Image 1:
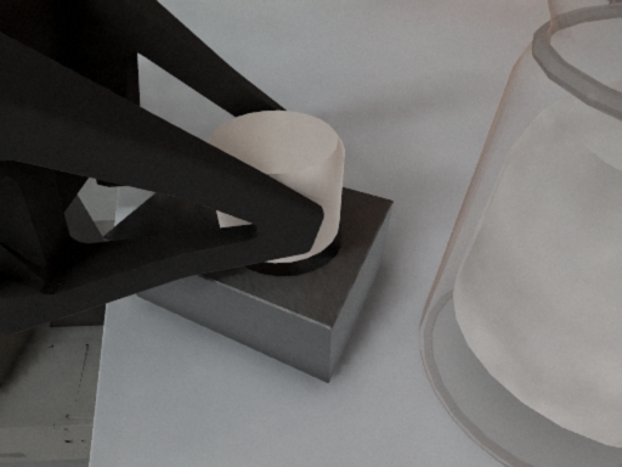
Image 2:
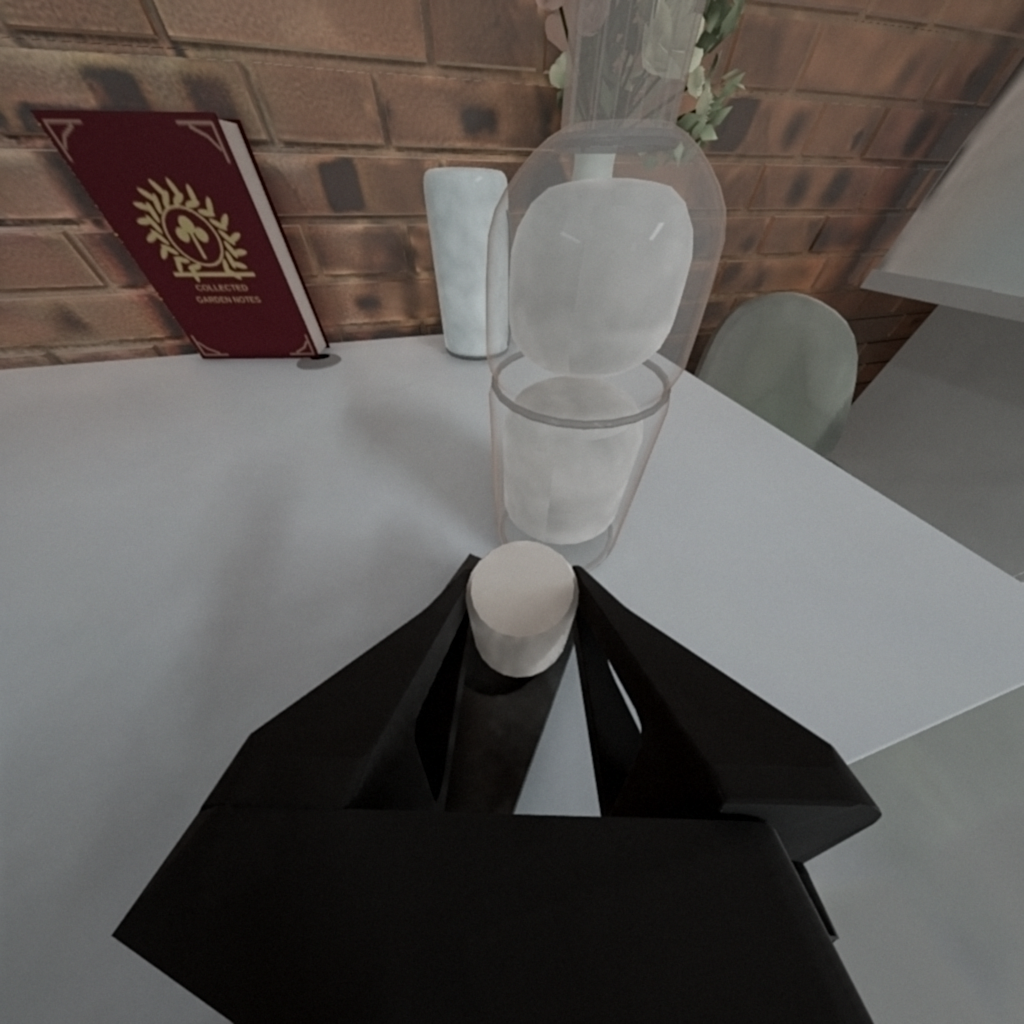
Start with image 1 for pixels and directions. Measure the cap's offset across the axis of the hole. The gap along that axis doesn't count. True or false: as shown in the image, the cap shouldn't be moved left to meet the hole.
True
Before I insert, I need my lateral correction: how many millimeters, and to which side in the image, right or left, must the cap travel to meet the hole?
1.1 mm, right
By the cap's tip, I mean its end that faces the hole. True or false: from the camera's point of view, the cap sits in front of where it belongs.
True
